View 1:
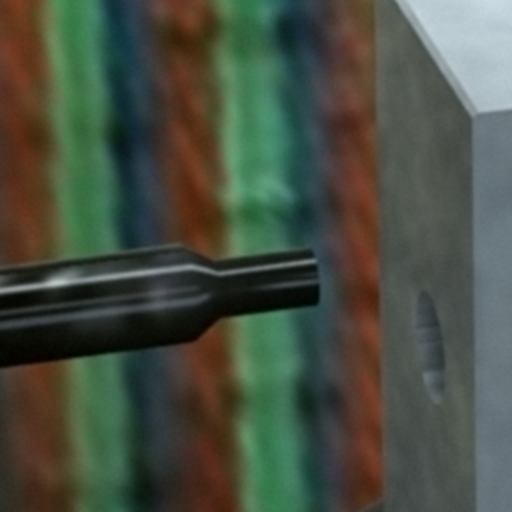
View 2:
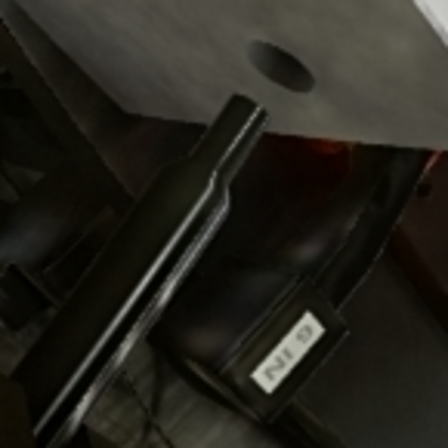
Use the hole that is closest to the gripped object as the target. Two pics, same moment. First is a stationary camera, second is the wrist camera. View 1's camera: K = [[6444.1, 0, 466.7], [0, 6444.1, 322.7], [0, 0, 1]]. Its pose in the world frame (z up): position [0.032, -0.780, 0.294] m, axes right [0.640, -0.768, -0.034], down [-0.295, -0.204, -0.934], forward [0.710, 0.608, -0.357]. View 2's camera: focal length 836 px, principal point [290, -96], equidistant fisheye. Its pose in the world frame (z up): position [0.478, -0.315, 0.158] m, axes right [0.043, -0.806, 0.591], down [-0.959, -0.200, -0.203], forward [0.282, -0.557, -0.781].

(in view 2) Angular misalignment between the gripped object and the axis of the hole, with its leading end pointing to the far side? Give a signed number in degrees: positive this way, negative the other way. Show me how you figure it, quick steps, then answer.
If it were straight, the gripped object would be seen about 69° from end-on
It's seen about 70° from end-on
Its tail end leans 70 - 69 = 1° to the far side, so its leading end points to the near side
=> -1
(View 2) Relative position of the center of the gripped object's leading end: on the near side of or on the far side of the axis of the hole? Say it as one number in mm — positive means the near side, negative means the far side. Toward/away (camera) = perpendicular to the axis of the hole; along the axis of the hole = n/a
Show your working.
View 2: leading end at [250, 108], hole at [280, 67]
View 1: leading end at [312, 276], hole at [430, 347]
Let g be the gap along the axis, d the offset away from view 2's camera, and s the offset to the right in view 2
s ≈ -0.3 mm
In view 2 it looks 6.5 mm out along the axis: 0.91 g + 0.41 d = 6.5
In view 1 it looks -8.5 mm across the axis (down is positive): 1.0 d - 0.1 s = -8.5
Solving: g = 11.0 mm, d = -8.5 mm
=> 8.5
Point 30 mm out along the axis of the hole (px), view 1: [138, 384]
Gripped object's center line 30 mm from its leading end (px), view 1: [19, 315]
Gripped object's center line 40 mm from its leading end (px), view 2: [68, 369]
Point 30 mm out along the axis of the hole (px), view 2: [161, 239]
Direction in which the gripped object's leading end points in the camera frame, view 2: [0.50, -0.67, 0.55]
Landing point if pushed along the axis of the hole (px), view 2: [293, 45]
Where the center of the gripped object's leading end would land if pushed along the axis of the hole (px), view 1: [417, 263]
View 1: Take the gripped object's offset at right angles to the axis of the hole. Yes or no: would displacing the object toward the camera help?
Yes
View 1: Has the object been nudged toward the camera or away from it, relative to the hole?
Away from it
